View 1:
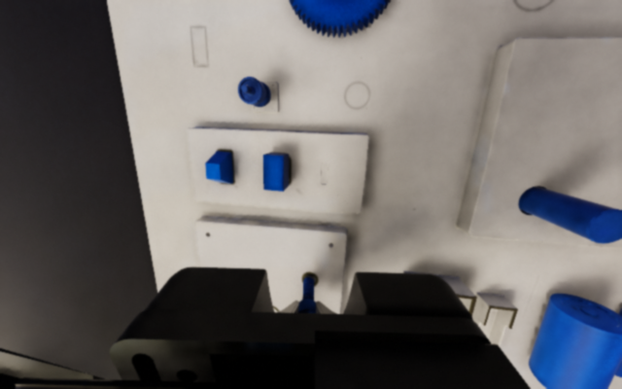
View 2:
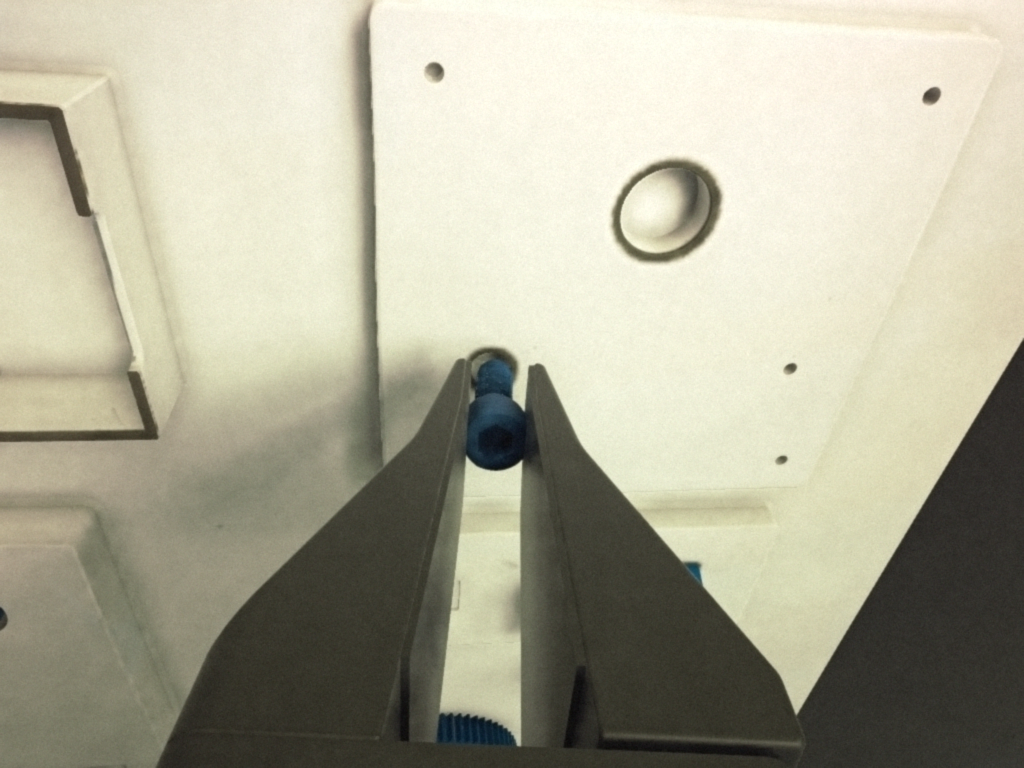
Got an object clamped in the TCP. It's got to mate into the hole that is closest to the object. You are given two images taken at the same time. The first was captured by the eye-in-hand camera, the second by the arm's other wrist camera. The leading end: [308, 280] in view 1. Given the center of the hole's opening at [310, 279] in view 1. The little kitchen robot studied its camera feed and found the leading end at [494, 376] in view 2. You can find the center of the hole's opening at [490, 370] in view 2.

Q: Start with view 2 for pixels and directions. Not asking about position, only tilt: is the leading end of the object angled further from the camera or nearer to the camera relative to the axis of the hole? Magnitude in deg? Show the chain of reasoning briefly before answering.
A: Leading end at [494, 376]
20 mm back along its center line: [495, 422]
If it were straight, that would be at [504, 436]
The difference has a component of 14.3 px nearer to the camera
At about 3.87 px/mm, that's 14.3 / 3.87 = 3.7 mm
Its back end leans asin(3.7 / 20) = 11° that way, so its leading end points further from the camera
=> 11° further
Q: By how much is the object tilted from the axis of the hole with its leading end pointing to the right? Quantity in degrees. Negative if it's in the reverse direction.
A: 4
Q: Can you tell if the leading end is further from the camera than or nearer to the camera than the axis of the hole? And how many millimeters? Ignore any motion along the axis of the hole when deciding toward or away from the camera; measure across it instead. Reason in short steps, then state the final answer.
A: View 2: leading end at [494, 376], hole at [490, 370]
View 1: leading end at [308, 280], hole at [310, 279]
Let g be the gap along the axis, d the offset away from view 2's camera, and s the offset to the right in view 2
s ≈ 0.7 mm
In view 2 it looks 1.3 mm out along the axis: 0.59 g + 0.8 d = 1.3
In view 1 it looks 0.8 mm out along the axis: 0.6 g - 0.76 d + 0.24 s = 0.8
Solving: g = 1.6 mm, d = 0.4 mm
=> 0.4 mm further
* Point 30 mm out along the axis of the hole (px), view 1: [303, 311]
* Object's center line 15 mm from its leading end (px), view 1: [308, 298]
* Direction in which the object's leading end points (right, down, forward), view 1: [0.03, -0.43, 0.90]
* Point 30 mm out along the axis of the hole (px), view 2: [505, 465]
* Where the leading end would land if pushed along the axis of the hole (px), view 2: [494, 371]
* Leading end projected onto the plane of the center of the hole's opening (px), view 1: [309, 279]
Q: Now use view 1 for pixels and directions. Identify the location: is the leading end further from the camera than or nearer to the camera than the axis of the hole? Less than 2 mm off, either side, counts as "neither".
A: neither
